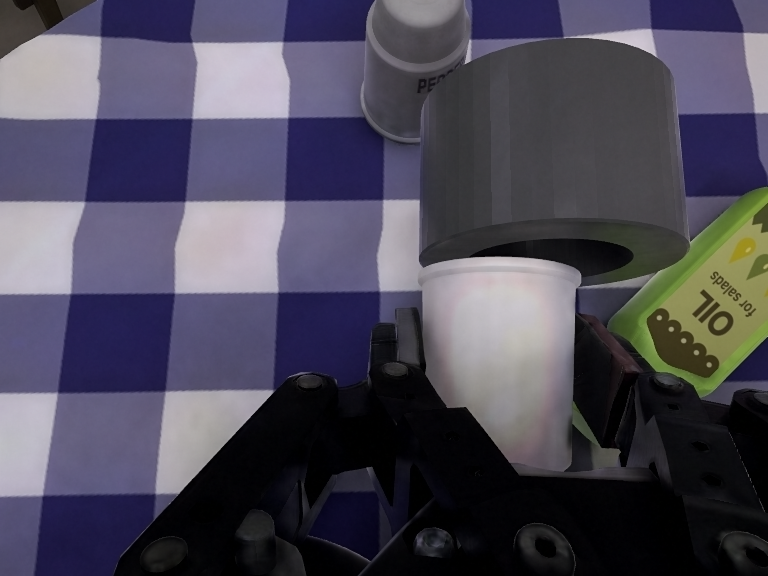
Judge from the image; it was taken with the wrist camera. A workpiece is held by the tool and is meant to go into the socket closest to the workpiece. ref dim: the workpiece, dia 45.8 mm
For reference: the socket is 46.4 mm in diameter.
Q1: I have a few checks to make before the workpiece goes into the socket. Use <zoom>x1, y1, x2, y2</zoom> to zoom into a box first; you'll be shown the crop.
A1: <zoom>280, 120, 730, 570</zoom>
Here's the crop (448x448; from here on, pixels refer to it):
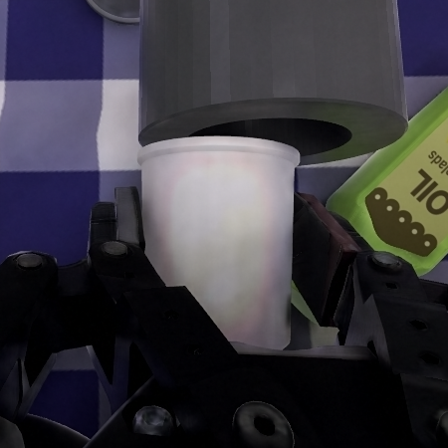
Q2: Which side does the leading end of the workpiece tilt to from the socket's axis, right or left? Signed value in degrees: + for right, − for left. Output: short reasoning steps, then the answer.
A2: Leading end at [216, 155]
30 mm back along its center line: [215, 260]
If it were straight, that would be at [217, 260]
The difference has a component of 2.6 px left
At about 3.66 px/mm, that's 2.6 / 3.66 = 0.7 mm
Its rear end leans asin(0.7 / 30) = 1° that way, so its leading end points right
Answer: 1
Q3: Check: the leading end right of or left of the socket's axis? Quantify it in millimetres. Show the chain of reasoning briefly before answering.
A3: Leading end at [216, 155], socket at [264, 142]
Gap along the axis ≈ 4.2 mm
Pushed straight in, it lands at [215, 141]
Its miss has a component of 48.8 px left
Scale that way ≈ 3.54 px/mm
Offset = 48.8 / 3.54 = 13.8 mm
Answer: Left, 13.8 mm
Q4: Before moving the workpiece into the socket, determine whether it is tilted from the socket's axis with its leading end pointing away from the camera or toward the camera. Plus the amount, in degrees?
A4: Toward, 1°
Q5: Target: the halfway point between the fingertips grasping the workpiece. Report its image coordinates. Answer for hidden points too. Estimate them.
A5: [207, 214]
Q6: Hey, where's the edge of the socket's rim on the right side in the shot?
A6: [350, 139]
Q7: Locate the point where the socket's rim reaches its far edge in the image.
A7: [262, 160]
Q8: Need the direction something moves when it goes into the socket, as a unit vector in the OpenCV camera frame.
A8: [0.03, -0.98, 0.21]
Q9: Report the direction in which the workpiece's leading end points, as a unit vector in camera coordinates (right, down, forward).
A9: [0.05, -0.98, 0.19]
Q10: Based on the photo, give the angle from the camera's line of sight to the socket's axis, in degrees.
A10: 75°
